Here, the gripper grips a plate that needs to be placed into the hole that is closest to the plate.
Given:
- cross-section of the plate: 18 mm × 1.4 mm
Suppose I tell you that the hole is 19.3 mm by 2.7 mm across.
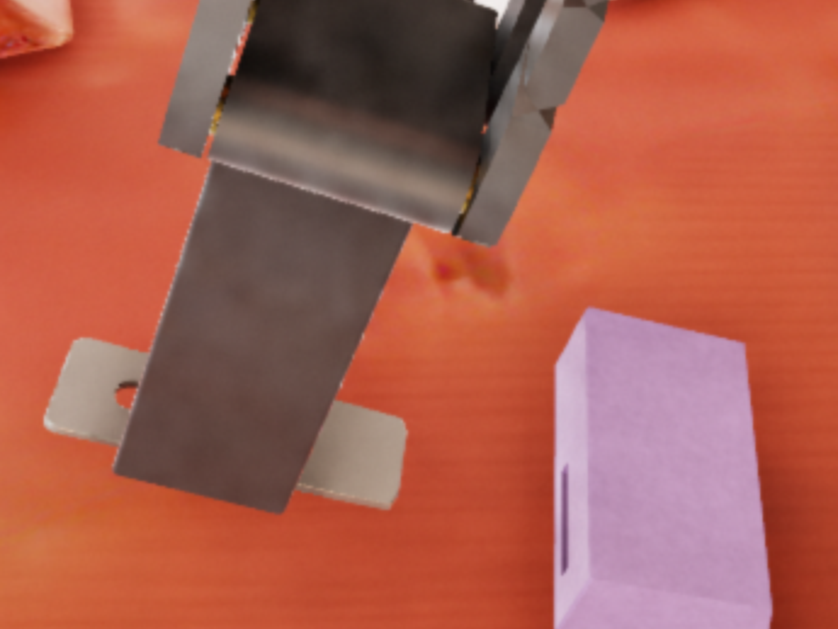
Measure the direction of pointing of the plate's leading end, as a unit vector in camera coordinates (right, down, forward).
[0.91, 0.28, 0.32]

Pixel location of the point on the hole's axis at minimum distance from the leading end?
[396, 487]

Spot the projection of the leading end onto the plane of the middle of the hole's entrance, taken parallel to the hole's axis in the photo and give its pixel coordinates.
[569, 496]

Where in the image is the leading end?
[401, 464]

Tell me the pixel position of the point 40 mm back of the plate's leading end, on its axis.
[118, 395]

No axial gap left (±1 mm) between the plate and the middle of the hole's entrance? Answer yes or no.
No

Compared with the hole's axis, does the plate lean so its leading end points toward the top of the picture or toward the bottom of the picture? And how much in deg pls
Down, 3°

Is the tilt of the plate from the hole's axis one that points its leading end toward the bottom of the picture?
Yes

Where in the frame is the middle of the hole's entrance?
[564, 518]

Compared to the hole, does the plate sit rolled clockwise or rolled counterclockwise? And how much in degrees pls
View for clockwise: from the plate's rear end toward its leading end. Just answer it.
Counterclockwise, 6°

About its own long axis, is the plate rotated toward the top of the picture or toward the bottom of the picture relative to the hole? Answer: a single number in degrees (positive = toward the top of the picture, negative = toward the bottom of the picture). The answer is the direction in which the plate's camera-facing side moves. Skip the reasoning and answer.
6

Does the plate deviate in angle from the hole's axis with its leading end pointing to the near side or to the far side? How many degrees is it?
Near side, 2°
